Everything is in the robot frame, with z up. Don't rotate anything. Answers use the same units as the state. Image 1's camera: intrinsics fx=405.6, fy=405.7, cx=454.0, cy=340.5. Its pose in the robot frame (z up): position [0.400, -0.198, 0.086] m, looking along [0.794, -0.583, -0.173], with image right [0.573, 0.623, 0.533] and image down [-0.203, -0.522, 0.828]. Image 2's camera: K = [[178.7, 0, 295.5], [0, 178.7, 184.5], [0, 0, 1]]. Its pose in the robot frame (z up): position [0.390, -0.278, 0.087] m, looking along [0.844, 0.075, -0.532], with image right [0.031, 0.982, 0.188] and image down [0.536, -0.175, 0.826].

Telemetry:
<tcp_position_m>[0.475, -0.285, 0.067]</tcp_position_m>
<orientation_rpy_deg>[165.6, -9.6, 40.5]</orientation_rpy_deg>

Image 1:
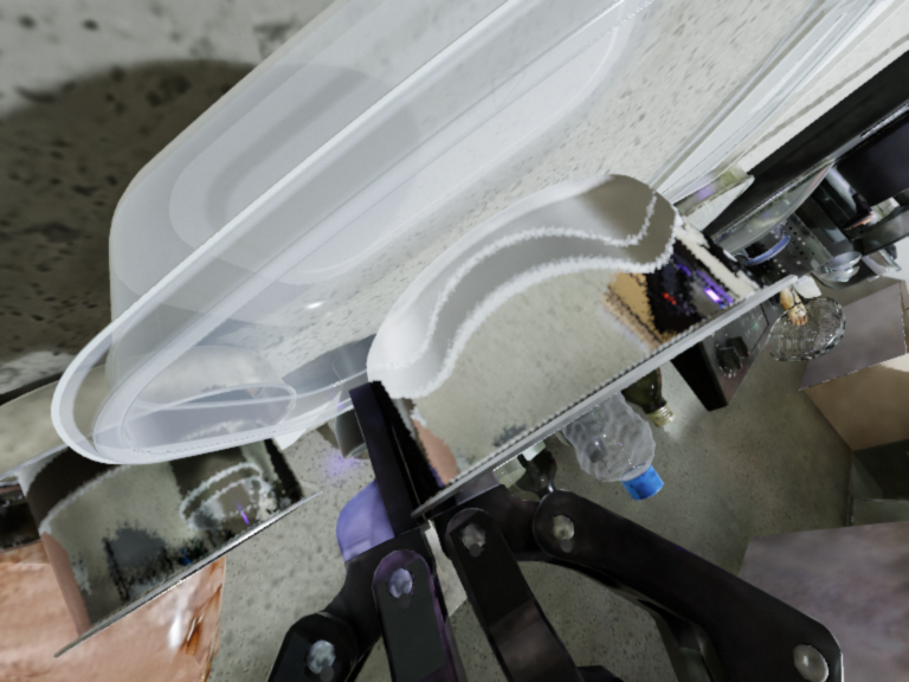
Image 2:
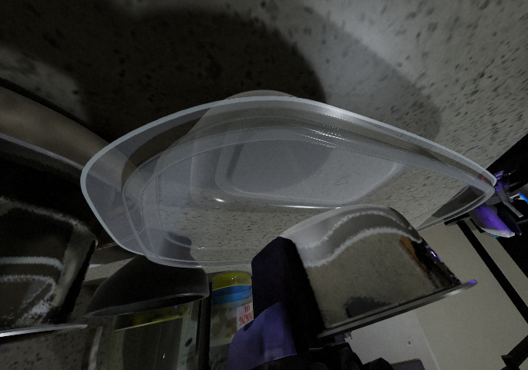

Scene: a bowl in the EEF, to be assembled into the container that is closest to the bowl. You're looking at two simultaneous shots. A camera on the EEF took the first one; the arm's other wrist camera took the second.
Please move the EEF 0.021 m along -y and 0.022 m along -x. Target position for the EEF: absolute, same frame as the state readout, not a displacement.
[0.453, -0.306, 0.067]
